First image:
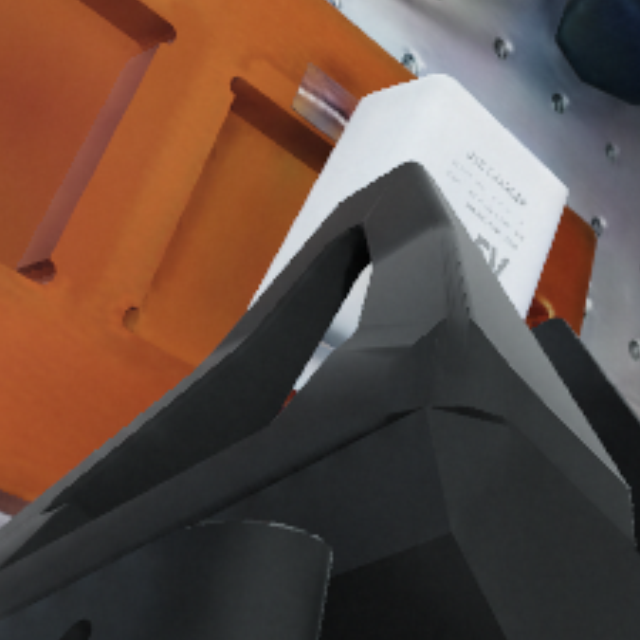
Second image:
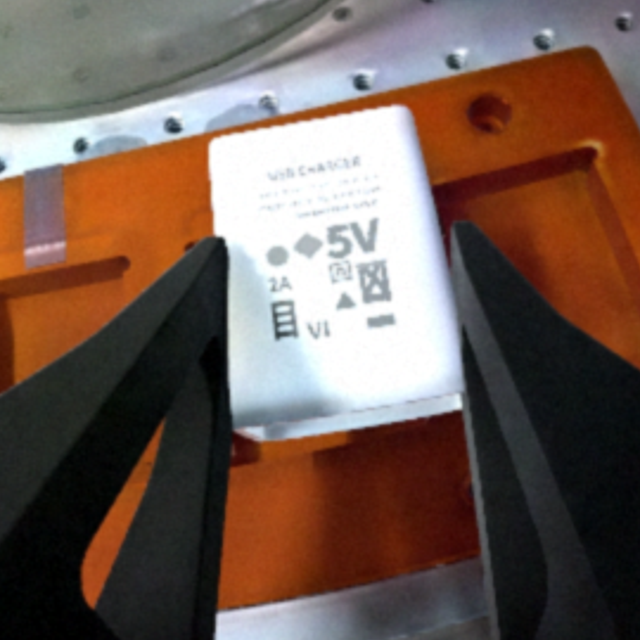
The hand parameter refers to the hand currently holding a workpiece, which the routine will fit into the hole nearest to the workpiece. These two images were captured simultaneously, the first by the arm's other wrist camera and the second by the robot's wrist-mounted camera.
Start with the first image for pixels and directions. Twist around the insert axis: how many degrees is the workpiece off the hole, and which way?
4°, clockwise

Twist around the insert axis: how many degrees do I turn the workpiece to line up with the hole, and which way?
4°, counterclockwise

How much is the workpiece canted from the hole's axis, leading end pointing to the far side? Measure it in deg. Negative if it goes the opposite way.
6

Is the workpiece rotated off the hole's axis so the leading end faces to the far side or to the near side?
far side

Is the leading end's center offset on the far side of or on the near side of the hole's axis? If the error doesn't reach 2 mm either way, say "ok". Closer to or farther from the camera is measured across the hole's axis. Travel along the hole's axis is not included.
far side

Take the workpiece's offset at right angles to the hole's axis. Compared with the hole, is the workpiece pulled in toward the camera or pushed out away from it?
Pushed out

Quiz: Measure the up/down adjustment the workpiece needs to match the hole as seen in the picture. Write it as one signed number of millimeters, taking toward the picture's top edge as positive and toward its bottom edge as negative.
+6.6 mm

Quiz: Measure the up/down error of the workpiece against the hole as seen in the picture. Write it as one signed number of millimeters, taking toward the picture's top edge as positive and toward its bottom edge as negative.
-6.6 mm
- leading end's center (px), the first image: (369, 267)
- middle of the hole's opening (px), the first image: (273, 248)
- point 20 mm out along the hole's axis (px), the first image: (353, 228)
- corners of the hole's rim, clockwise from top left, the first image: (235, 70), (391, 189), (313, 431), (117, 327)
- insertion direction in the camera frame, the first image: [-0.74, 0.22, 0.63]
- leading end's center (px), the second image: (341, 296)
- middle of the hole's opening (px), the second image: (297, 329)
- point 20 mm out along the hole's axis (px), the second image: (282, 291)
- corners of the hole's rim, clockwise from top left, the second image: (182, 241), (367, 200), (430, 424), (218, 470)
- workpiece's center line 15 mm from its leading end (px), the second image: (333, 271)
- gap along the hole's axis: 14.5 mm
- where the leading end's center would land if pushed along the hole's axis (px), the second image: (346, 323)
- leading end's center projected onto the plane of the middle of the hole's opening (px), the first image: (312, 279)

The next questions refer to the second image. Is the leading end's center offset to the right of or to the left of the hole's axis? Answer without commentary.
right

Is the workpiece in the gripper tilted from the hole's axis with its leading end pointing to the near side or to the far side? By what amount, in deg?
far side, 6 degrees
